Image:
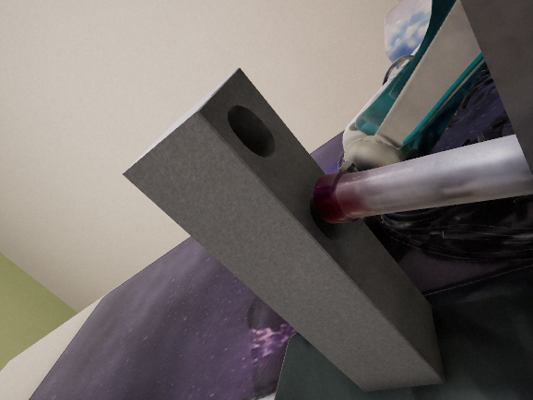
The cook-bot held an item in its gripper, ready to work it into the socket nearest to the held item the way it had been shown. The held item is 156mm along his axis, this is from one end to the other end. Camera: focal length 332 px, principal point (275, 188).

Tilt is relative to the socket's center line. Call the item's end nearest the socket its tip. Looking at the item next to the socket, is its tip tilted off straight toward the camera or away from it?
Its tip is tilted off away from the camera.
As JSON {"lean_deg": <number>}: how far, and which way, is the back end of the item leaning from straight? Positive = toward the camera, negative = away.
{"lean_deg": 8}
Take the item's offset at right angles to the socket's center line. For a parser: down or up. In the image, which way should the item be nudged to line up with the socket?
down
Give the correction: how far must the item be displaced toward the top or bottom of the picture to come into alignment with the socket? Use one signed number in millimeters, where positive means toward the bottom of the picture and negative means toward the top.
+4.5 mm
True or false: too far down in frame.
False
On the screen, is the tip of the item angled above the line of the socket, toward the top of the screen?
Yes
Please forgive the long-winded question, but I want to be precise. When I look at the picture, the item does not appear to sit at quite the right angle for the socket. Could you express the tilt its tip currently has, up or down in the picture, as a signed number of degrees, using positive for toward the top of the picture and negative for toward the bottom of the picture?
+14°
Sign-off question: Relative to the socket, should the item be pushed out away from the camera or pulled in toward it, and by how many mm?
Out away from the camera, 2.9 mm
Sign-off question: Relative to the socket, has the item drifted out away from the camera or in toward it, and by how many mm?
In toward the camera, 2.9 mm
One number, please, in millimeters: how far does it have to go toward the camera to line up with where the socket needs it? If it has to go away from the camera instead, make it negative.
-2.9 mm
